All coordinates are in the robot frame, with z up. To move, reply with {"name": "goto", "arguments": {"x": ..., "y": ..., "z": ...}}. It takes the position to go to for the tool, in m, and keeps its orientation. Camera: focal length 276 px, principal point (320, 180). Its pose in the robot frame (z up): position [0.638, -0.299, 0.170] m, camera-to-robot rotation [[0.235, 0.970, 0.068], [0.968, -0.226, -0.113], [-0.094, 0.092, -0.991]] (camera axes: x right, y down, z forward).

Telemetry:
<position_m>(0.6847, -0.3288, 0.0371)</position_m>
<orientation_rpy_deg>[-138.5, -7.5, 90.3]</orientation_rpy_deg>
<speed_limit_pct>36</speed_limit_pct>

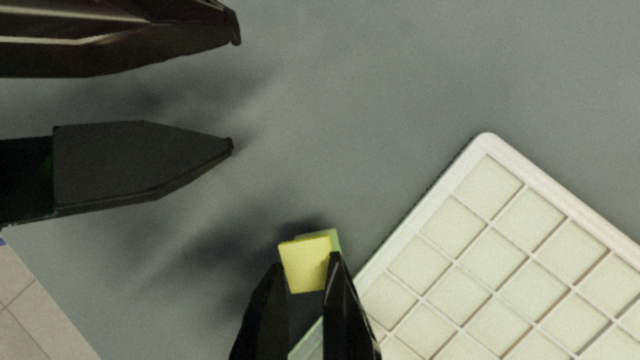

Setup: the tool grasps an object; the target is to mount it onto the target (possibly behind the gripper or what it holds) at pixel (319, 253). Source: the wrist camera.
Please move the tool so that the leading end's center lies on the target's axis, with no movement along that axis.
{"name": "goto", "arguments": {"x": 0.6914, "y": -0.3289, "z": 0.0371}}
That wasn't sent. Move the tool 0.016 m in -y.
{"name": "goto", "arguments": {"x": 0.6847, "y": -0.3448, "z": 0.0371}}
